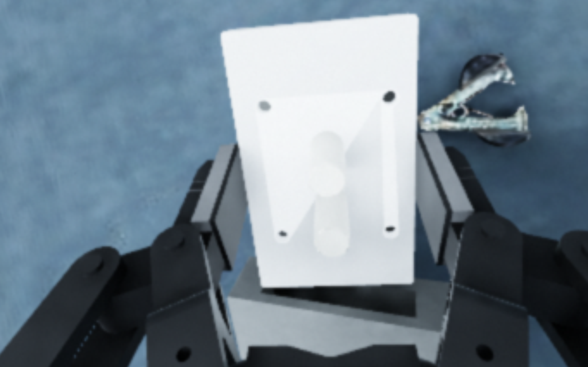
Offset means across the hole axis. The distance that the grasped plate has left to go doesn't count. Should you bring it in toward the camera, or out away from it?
In toward the camera
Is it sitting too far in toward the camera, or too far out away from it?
Too far out away from it
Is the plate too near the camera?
No
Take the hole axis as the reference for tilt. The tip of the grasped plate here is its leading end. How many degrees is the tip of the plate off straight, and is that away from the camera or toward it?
4°, toward the camera
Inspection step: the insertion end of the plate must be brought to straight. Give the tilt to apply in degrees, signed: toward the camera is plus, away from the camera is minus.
-4°
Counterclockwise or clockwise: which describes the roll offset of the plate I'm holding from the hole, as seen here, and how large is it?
Counterclockwise, 12°.
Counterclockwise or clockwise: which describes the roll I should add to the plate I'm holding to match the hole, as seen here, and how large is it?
Clockwise, 12°.
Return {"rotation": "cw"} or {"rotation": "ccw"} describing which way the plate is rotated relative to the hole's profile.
{"rotation": "ccw"}
